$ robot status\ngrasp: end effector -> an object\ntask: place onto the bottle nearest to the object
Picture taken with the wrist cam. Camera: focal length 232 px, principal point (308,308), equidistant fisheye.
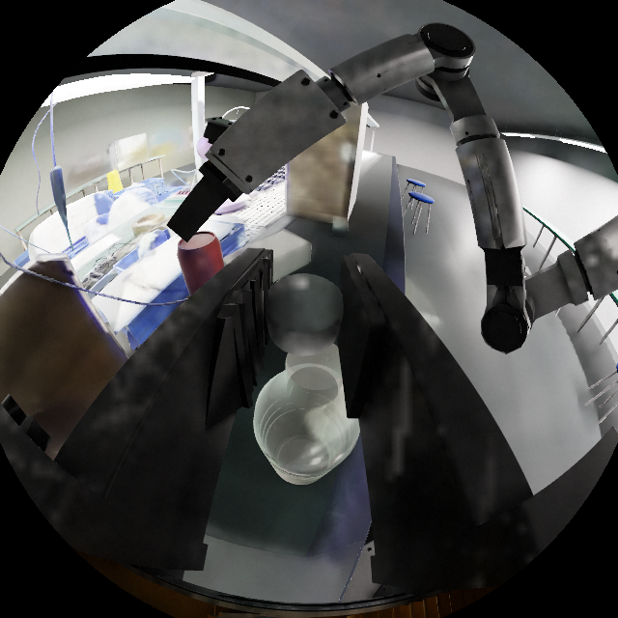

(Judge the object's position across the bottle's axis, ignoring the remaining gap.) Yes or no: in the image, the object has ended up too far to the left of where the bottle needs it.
Yes

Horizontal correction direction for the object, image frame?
right

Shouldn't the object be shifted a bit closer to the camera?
Yes

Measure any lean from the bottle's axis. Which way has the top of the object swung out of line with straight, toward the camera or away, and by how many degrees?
Toward the camera, 7°

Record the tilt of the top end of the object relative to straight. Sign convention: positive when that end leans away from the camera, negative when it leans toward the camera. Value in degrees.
-7°

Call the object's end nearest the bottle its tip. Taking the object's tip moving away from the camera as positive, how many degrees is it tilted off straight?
7°
